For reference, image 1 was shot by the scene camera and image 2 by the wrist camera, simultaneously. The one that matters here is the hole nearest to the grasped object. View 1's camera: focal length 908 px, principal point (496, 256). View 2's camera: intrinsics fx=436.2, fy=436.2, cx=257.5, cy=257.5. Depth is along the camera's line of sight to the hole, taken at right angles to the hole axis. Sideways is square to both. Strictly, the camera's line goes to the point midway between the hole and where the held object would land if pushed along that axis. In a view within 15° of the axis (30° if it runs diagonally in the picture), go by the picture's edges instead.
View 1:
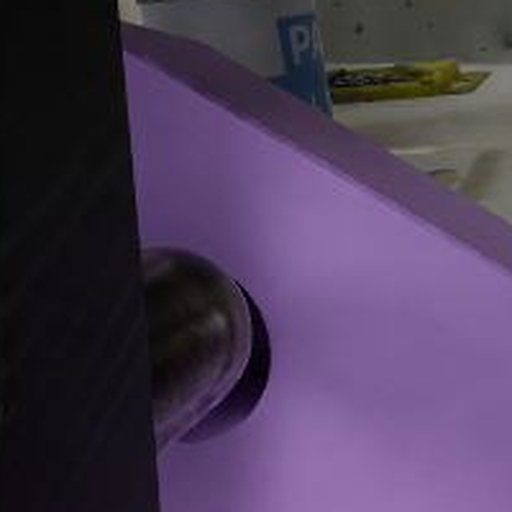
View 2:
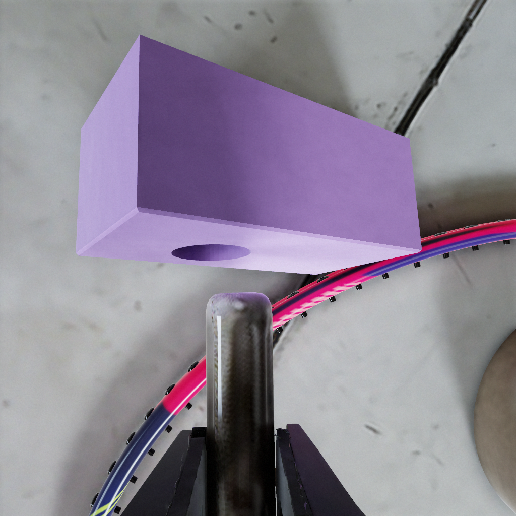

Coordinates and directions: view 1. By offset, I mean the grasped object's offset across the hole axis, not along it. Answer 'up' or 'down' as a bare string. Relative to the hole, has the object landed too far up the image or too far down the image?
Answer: up

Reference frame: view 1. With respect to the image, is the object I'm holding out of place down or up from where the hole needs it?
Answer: up

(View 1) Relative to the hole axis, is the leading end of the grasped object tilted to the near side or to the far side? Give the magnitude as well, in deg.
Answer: Near side, 3°

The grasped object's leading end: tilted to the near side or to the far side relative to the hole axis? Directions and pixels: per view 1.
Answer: Near side

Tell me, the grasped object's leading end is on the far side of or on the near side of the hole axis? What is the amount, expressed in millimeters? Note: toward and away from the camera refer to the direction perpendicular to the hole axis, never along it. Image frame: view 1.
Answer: Near side, 6.8 mm

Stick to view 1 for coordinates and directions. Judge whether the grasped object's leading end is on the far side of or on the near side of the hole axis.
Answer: Near side

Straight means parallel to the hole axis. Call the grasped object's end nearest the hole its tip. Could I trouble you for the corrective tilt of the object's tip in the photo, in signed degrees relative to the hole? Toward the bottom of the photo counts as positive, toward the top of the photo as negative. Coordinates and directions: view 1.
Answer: +6°

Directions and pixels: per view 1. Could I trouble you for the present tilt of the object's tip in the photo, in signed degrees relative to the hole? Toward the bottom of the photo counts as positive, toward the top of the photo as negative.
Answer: -6°
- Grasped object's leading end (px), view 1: (185, 318)
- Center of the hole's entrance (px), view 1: (180, 350)
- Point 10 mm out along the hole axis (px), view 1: (120, 377)
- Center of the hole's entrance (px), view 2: (211, 253)
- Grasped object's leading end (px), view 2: (238, 292)
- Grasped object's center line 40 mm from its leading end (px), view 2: (241, 497)
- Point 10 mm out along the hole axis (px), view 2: (212, 299)
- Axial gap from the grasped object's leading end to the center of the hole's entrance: 9.3 mm
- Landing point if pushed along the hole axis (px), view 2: (237, 248)
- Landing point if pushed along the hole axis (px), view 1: (235, 299)

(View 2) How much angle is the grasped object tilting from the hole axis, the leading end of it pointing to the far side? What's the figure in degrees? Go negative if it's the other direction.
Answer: -7

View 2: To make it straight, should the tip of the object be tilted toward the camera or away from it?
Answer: The tip should be tilted 7° away from the camera.

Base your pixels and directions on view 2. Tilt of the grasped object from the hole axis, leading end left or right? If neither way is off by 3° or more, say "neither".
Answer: neither
